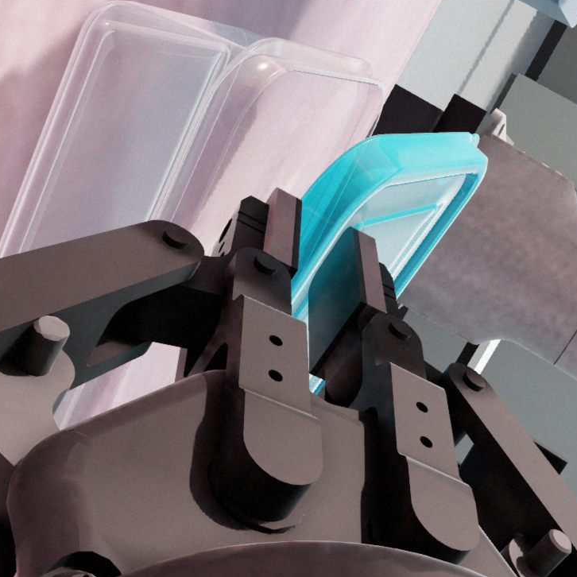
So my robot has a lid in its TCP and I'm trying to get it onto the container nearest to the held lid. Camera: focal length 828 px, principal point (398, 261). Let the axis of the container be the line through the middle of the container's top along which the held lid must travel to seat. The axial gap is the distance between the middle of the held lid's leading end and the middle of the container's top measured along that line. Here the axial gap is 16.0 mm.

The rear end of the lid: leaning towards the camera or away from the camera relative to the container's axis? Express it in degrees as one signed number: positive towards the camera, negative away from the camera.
1
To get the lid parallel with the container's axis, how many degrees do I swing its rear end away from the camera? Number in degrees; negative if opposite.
1
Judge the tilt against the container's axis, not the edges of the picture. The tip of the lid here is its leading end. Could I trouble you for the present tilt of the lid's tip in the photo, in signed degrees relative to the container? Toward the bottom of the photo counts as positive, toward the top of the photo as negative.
-9°
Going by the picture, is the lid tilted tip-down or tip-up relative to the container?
tip-up
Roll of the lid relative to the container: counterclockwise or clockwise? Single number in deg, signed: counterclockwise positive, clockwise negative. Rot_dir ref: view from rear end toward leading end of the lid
4
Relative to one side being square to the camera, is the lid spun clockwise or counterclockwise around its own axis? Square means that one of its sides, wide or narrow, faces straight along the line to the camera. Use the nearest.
counterclockwise
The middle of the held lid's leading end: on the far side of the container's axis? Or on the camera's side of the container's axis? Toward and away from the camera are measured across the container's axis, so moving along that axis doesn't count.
far side
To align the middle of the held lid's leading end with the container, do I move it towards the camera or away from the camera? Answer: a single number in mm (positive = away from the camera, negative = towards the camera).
-23
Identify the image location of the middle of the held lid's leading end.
(305, 313)
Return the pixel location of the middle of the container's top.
(248, 273)
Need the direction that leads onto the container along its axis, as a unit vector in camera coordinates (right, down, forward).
[-0.84, -0.51, 0.19]
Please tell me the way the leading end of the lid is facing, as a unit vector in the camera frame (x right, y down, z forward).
[-0.74, -0.64, 0.23]
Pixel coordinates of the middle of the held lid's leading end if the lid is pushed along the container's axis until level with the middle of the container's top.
(265, 288)
